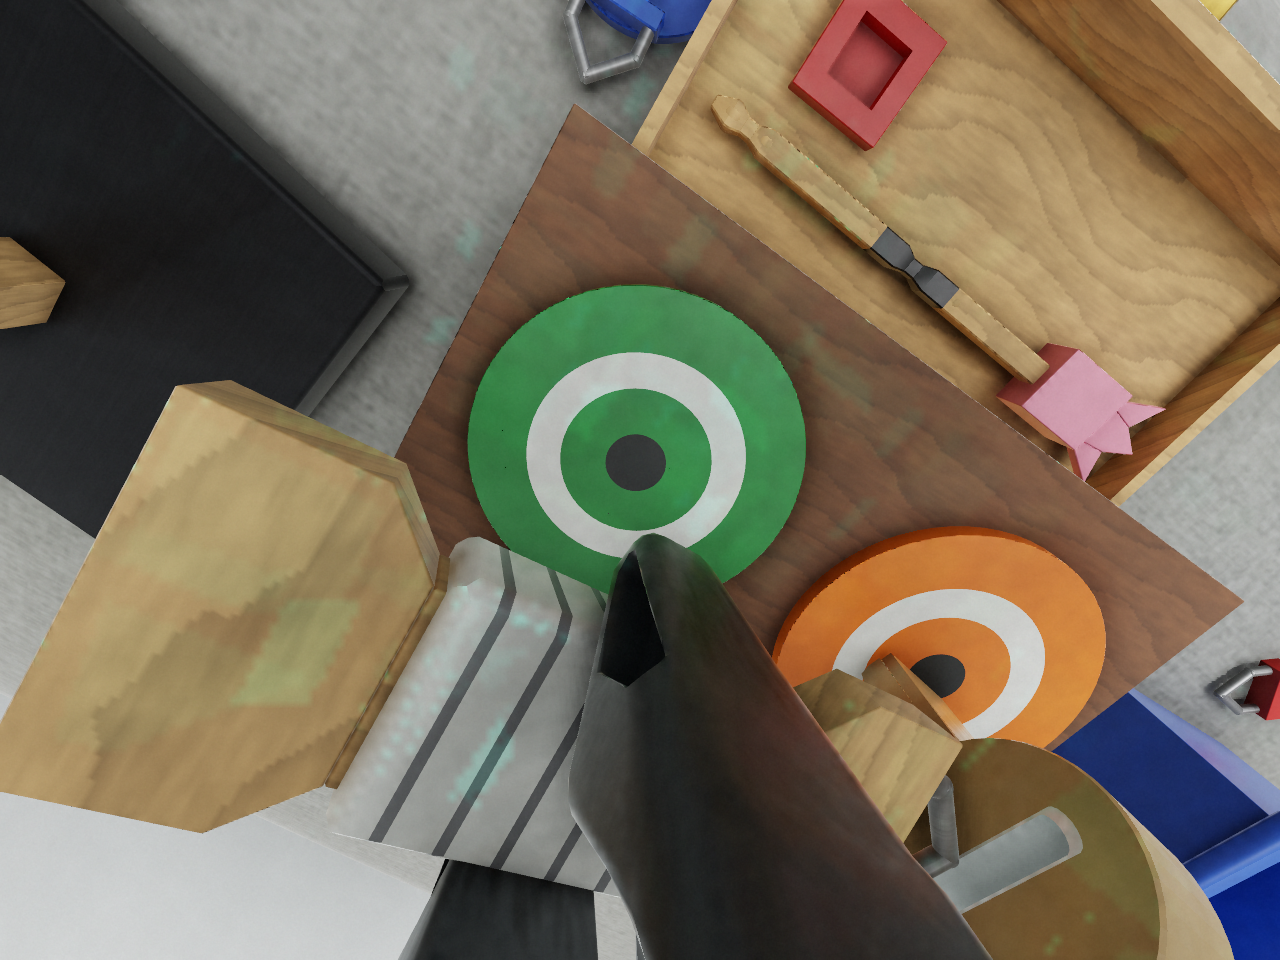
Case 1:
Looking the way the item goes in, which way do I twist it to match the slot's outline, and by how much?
Clockwise, 19°
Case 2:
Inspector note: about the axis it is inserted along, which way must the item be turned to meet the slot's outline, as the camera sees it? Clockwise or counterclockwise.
clockwise
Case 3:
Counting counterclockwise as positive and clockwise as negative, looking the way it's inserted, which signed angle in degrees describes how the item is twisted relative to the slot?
19°
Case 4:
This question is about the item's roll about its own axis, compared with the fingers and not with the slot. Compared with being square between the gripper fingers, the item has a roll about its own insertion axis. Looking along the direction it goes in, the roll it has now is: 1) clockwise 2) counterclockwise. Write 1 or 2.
2
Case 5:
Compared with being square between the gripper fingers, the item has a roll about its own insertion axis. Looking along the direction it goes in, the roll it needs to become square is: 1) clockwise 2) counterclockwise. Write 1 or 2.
1
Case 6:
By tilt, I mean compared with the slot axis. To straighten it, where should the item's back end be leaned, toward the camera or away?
It should be leaned away from the camera.
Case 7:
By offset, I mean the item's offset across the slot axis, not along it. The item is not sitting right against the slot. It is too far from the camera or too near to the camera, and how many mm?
Too far from the camera, by 3 mm.
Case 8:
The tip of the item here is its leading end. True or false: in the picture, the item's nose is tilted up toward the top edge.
True
